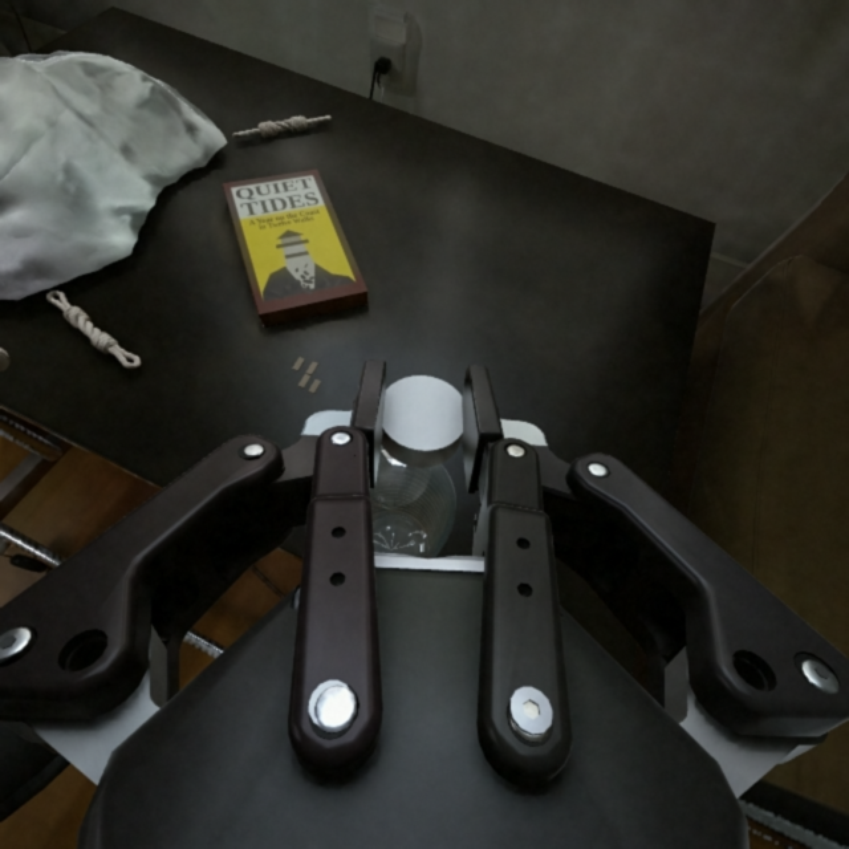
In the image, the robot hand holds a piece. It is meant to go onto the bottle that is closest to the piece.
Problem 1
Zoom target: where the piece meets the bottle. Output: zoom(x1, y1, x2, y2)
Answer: zoom(320, 360, 520, 560)
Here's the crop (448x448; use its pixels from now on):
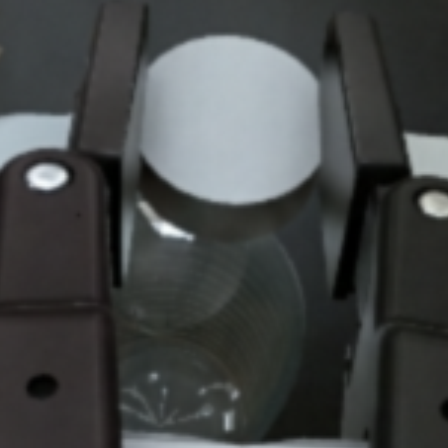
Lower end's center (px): (224, 157)
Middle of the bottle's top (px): (174, 242)
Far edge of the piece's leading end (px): (232, 82)
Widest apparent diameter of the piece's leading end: 187 px
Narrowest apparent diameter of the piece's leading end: 158 px
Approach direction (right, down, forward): [-0.08, 0.43, 0.90]
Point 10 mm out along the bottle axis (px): (175, 220)
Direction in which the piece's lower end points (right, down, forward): [-0.09, 0.53, 0.84]
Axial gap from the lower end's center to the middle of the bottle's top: 17.2 mm
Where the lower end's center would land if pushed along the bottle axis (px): (217, 199)
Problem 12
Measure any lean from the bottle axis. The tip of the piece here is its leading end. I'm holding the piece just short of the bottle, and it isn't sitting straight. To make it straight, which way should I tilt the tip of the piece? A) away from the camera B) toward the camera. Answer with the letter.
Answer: A
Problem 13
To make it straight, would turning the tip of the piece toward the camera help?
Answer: No
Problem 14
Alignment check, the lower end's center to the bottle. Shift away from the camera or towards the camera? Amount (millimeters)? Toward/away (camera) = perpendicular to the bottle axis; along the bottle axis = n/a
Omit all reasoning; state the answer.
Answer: Towards, 8.7 mm
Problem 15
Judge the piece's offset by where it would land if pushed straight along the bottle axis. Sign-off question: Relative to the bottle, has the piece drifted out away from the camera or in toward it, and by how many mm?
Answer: Out away from the camera, 8.7 mm
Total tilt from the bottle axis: 6.6 degrees
